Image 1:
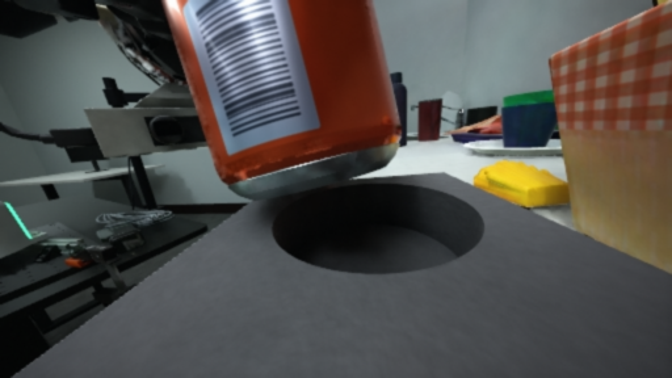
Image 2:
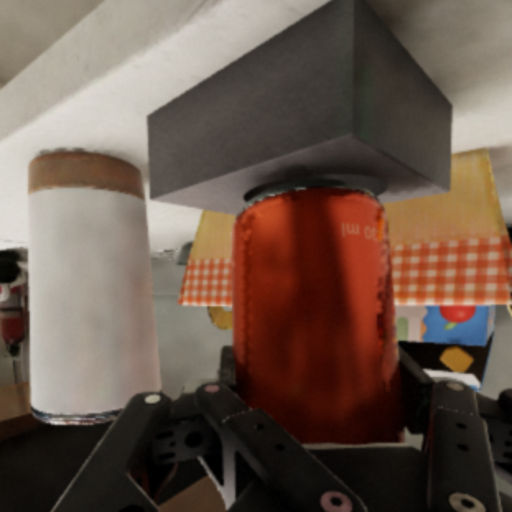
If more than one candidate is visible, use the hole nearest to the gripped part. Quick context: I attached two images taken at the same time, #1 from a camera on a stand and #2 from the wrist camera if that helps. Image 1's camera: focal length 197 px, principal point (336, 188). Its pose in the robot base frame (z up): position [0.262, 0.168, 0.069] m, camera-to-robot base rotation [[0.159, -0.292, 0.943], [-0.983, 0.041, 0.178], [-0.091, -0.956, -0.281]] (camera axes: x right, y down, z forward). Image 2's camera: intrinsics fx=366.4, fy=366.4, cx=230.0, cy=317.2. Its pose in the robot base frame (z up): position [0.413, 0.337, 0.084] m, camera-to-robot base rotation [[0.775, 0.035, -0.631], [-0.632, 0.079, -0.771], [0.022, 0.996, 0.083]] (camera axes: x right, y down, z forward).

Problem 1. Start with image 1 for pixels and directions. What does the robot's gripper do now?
Tilt the gripped part's tail end 9° right and 10° to the near side, pivoting on its leading end. Move the gripped part 17.0 mm right and 7.7 mm to the near side. Then slide it straight in.
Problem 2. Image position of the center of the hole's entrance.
(368, 208)
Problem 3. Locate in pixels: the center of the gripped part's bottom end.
(321, 181)
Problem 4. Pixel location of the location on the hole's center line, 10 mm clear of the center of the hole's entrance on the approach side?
(367, 181)
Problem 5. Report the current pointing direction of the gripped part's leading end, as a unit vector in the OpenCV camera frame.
[0.25, 0.96, 0.11]
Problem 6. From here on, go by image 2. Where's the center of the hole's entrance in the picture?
(312, 195)
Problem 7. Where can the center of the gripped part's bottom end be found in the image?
(305, 208)
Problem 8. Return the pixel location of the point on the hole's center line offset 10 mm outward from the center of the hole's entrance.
(312, 216)
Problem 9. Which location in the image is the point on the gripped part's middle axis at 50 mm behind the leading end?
(310, 319)
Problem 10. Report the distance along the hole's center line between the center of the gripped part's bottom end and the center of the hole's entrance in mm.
9.6 mm
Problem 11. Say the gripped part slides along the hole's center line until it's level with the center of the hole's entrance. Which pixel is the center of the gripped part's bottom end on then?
(304, 186)
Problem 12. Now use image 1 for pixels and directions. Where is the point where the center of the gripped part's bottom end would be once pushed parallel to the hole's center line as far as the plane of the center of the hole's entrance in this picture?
(323, 204)
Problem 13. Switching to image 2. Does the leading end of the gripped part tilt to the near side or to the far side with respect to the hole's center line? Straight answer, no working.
Far side
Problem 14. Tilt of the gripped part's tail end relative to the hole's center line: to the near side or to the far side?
Near side
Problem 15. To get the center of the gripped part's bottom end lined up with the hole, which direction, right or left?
Right
